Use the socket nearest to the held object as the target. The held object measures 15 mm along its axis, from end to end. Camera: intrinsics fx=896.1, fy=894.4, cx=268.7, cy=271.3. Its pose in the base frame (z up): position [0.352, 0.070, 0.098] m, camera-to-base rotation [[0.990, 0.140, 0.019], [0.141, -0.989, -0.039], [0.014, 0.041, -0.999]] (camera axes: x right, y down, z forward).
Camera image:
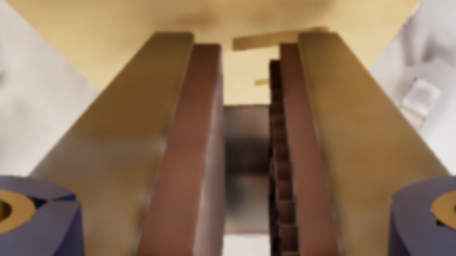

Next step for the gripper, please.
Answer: Tilt the held object's rear end 6 degrees right and 5 degrees away from the camera, pivoting on its leading end. Shift the held object 5.0 mm right and 3.7 mm away from the camera. Then slide it straight in.
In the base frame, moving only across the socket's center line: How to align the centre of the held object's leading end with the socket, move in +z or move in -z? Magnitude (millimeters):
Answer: 3.6 mm -z
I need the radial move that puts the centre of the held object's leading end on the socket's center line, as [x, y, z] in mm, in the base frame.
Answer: [5.0, 1.4, -3.6]
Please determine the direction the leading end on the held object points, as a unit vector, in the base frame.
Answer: [-0.17, 0.98, -0.08]
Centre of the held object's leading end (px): (244, 105)
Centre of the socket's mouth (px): (278, 39)
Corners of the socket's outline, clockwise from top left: (226, 38), (332, 25), (326, 39), (228, 52)
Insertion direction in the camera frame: [-0.13, -0.99, -0.04]
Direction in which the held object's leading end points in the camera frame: [-0.03, -1.00, 0.03]
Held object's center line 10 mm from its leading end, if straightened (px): (255, 190)
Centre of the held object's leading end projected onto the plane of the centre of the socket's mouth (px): (235, 38)
